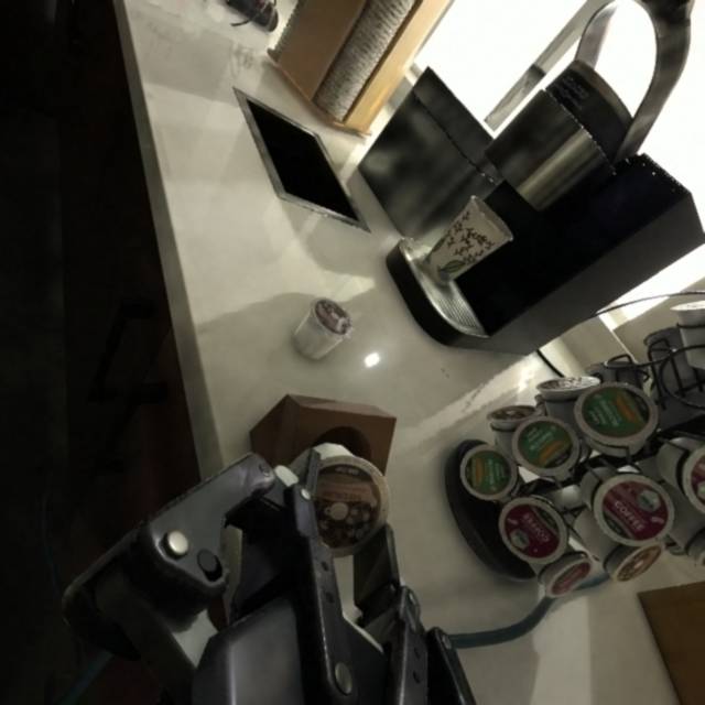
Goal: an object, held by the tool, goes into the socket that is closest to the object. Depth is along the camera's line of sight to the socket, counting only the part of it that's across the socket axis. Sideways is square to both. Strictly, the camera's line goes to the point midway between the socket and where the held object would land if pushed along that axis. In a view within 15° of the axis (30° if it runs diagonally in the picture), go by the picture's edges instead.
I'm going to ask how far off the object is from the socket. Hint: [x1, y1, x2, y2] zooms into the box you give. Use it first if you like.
[240, 390, 400, 550]
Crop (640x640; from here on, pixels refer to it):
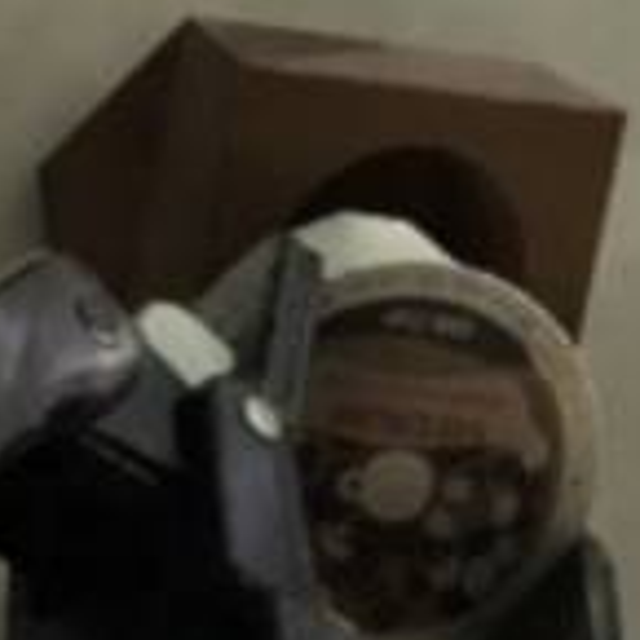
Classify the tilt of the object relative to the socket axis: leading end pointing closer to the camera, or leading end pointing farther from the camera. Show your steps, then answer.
Leading end at (349, 332)
30 mm back along its center line: (380, 417)
If it were straight, that would be at (426, 425)
The difference has a component of 35.6 px closer to the camera
At about 6.5 px/mm, that's 35.6 / 6.5 = 5.5 mm
Its rear end leans asin(5.5 / 30) = 11° that way, so its leading end points farther from the camera
Answer: Farther
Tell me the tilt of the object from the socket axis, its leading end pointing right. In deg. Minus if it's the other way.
+7
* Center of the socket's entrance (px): (399, 282)
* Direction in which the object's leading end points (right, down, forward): [-0.20, -0.05, 0.98]
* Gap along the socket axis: 4.6 mm
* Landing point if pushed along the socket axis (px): (339, 320)
